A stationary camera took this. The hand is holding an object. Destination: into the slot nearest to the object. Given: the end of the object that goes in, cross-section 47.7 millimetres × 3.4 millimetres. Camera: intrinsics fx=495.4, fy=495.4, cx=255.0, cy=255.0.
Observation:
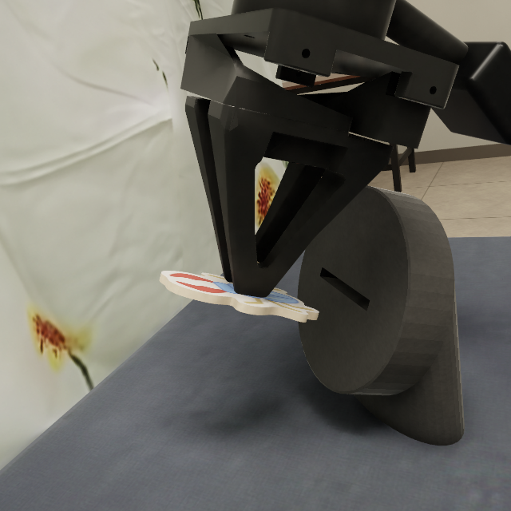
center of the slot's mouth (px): [342, 287]
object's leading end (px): [299, 304]
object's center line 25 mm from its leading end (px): [253, 296]
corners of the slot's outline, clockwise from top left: [322, 267], [369, 300], [366, 311], [319, 276]
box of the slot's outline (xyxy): [319, 267, 369, 311]
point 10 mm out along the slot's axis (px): [324, 284]
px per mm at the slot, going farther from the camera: 1.1
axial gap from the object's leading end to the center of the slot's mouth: 25 mm
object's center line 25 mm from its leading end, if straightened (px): [249, 298]
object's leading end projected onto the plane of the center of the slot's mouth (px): [346, 309]
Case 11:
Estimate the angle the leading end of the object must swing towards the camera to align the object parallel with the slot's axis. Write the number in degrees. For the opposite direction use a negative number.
9.0
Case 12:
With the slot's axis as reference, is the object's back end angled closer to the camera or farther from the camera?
closer
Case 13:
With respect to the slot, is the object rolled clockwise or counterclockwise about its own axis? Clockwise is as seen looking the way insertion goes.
counterclockwise
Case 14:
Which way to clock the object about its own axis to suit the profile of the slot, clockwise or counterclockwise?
clockwise
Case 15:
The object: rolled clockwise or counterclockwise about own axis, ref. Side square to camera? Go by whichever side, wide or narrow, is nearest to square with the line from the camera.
clockwise
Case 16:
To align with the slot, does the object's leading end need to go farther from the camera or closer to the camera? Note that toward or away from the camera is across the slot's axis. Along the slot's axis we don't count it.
farther
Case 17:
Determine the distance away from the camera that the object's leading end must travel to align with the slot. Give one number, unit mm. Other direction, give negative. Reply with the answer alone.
6
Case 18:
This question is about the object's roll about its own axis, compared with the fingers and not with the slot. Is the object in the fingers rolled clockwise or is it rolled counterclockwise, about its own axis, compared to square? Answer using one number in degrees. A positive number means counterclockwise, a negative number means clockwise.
8.7
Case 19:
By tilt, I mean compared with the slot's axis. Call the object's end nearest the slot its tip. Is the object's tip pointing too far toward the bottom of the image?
Yes
